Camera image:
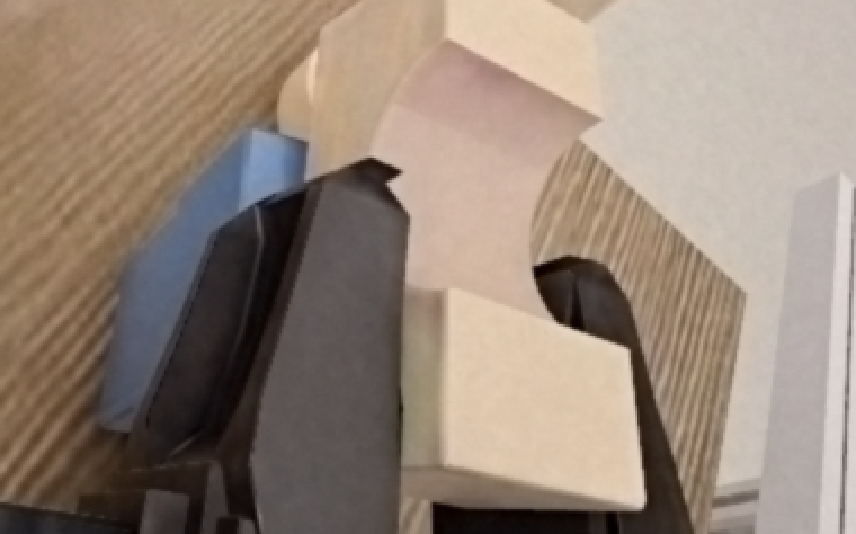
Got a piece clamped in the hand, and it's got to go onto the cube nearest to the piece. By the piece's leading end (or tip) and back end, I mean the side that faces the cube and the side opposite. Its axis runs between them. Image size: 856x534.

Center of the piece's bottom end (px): [383, 248]
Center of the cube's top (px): [330, 236]
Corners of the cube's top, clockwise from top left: [244, 118], [412, 169], [422, 360], [227, 320]
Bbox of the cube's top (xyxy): [227, 118, 422, 360]
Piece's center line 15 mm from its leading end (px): [459, 220]
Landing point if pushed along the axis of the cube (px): [361, 262]
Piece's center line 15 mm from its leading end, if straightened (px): [447, 206]
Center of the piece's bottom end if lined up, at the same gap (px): [352, 220]
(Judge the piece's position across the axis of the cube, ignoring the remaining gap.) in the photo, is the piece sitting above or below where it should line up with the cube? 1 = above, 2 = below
2
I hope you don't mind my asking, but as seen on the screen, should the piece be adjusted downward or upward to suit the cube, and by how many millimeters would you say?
Upward, 5.5 mm
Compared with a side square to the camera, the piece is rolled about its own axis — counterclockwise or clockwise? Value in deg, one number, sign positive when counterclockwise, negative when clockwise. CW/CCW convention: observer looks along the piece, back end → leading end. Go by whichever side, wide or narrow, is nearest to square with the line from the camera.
-30
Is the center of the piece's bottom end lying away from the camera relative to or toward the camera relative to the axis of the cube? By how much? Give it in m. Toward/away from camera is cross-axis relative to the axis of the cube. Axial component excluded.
0.0021 m away
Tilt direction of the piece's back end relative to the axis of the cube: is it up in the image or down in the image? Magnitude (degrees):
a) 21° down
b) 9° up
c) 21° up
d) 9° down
d
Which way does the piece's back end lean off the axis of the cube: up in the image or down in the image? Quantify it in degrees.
9° down
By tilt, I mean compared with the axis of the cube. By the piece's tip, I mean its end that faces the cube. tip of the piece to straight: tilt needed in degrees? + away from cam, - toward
+2°
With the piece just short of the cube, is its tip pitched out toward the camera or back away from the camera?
Out toward the camera
